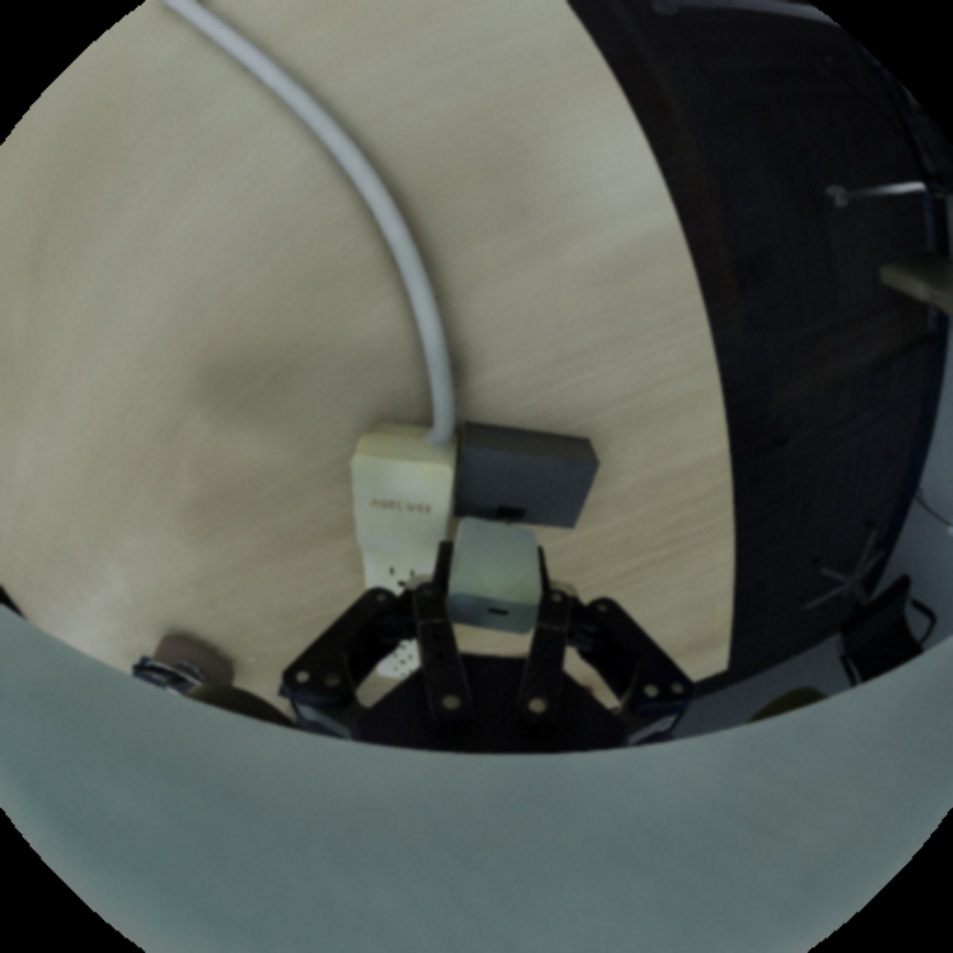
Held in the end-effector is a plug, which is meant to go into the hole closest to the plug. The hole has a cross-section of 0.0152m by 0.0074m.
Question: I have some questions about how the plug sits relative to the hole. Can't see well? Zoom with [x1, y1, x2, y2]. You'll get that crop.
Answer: [380, 410, 570, 600]
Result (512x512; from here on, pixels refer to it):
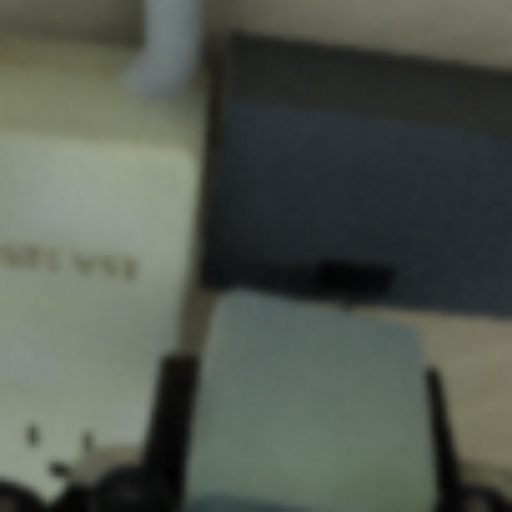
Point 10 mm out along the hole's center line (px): (357, 313)
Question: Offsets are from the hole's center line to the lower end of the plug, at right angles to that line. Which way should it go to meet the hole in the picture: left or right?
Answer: Right
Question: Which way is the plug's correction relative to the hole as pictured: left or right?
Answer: Right
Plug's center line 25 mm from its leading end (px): (312, 384)
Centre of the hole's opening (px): (354, 278)
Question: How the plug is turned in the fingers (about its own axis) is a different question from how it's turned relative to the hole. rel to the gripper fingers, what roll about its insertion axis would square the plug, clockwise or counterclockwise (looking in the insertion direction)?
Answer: counterclockwise
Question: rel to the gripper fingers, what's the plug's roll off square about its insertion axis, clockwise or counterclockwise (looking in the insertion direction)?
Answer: clockwise
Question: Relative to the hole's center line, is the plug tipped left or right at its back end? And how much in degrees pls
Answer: 2 degrees left
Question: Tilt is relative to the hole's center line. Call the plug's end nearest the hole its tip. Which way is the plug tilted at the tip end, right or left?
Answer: Right
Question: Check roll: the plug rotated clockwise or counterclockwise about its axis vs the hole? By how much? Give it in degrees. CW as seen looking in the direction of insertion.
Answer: 6 degrees clockwise
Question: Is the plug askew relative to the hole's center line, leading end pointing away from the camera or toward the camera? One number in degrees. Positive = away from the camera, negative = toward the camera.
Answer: 4
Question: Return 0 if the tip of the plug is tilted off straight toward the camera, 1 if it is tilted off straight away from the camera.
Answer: 1
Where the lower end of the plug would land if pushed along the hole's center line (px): (312, 285)
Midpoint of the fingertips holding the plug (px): (298, 397)
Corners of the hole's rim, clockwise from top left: (319, 259), (396, 268), (388, 295), (313, 287)
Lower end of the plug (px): (312, 296)
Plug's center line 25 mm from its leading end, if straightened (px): (316, 392)
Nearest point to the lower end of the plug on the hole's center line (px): (355, 288)
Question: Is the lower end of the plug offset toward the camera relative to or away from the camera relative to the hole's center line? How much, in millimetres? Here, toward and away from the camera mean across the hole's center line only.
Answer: 1.3 mm away
